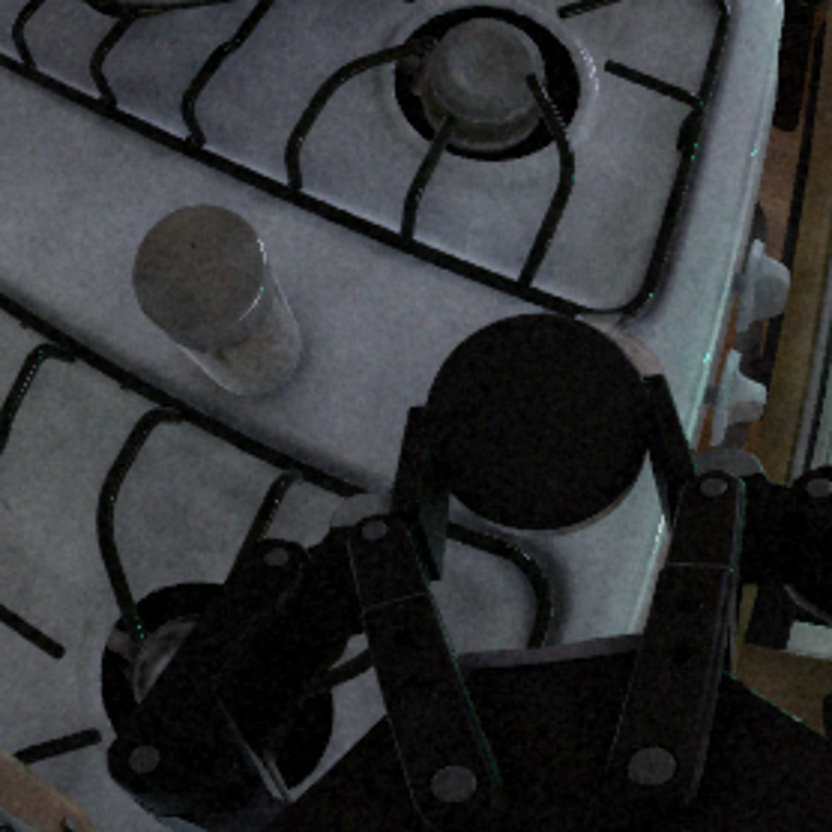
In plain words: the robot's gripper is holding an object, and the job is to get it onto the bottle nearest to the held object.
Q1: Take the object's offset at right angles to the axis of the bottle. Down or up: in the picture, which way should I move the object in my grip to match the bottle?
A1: up

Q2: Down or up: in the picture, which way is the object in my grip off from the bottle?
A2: down

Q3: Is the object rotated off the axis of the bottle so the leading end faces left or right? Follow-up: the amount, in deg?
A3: Right, 13°

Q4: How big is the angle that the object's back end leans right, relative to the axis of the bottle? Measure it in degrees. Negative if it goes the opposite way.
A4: -13

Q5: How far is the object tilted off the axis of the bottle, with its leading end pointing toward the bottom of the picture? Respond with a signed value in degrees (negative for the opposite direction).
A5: 3

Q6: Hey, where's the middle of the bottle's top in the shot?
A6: [607, 388]

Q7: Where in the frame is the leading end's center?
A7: [541, 434]

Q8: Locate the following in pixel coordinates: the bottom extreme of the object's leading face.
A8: [540, 538]

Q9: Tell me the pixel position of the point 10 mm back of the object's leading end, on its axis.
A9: [539, 425]

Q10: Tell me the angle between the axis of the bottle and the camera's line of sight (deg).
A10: 19°

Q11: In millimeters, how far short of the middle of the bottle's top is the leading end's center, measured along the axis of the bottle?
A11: Can't tell exactly from this far: probably 5 to 27 mm. A closer look would help.

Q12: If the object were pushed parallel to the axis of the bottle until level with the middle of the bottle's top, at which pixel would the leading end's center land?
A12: [530, 444]

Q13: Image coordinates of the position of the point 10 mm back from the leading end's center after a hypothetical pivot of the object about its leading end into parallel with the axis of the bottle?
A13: [548, 428]

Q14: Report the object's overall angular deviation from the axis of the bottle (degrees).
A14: 13°
